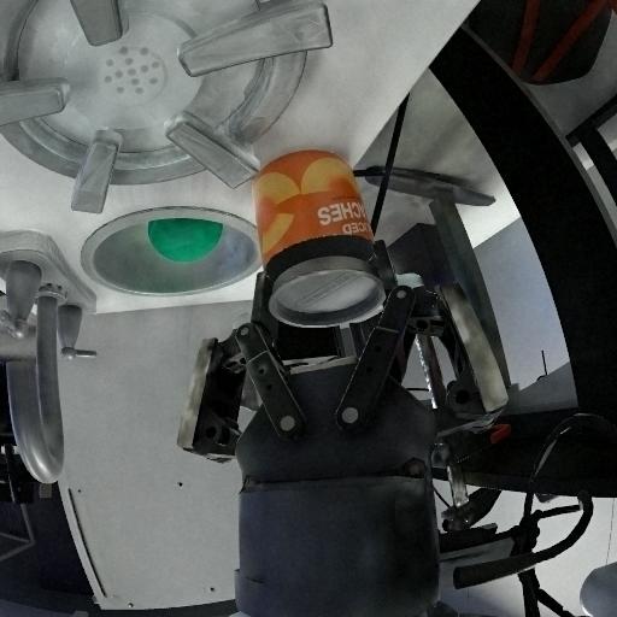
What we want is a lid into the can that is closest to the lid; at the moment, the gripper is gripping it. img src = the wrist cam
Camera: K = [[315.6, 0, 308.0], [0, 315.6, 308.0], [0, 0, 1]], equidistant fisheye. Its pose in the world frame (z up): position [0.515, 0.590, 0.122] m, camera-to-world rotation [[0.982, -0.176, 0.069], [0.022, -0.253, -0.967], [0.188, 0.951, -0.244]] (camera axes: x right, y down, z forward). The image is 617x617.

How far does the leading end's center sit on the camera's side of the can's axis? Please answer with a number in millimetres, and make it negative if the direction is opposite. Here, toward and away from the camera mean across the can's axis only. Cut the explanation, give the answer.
-6
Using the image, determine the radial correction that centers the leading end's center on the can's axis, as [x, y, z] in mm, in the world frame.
[-0.6, 6.0, 0.0]
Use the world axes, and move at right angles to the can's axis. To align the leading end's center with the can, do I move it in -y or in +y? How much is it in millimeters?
6 mm +y
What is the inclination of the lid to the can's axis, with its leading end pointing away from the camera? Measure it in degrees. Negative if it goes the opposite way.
13.0
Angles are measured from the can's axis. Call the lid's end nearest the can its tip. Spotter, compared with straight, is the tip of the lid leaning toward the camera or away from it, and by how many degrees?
Away from the camera, 13.0°
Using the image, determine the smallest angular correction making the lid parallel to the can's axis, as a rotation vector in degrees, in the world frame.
[12, 5, 0]
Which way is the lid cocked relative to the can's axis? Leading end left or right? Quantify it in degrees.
3.0° right
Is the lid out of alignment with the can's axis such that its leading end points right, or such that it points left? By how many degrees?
3.0° right
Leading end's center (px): x=326, y=288
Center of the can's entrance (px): x=320, y=262
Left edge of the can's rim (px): x=266, y=274
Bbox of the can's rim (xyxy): [265, 234, 374, 282]
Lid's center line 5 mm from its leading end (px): x=327, y=296
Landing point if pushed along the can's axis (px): x=321, y=266
